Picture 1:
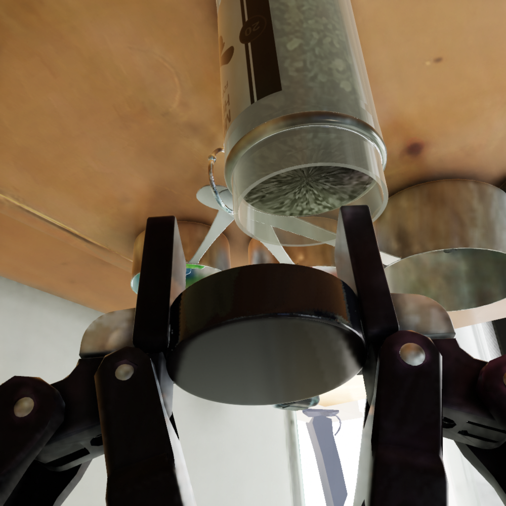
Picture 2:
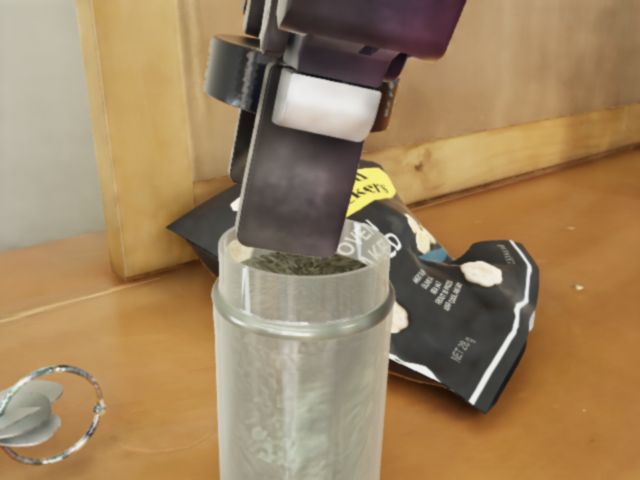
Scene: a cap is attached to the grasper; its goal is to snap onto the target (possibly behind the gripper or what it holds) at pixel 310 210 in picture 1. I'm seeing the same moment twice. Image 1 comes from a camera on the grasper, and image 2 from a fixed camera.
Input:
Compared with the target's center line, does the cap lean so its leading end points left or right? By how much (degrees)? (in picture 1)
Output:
1° left

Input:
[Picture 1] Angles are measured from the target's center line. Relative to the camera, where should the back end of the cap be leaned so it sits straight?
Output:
Away from the camera

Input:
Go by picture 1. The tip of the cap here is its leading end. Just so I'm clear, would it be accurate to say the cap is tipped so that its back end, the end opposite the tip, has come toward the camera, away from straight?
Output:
Yes
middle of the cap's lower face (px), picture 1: [263, 319]
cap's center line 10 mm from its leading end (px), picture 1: [266, 358]
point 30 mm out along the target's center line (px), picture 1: [325, 319]
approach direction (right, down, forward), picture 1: [-0.06, -0.89, 0.46]
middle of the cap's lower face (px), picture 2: [297, 107]
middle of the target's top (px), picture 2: [304, 242]
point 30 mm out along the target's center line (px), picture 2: [307, 113]
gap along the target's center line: 28.9 mm
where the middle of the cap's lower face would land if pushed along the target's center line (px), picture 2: [295, 221]
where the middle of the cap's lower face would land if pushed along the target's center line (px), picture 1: [255, 214]
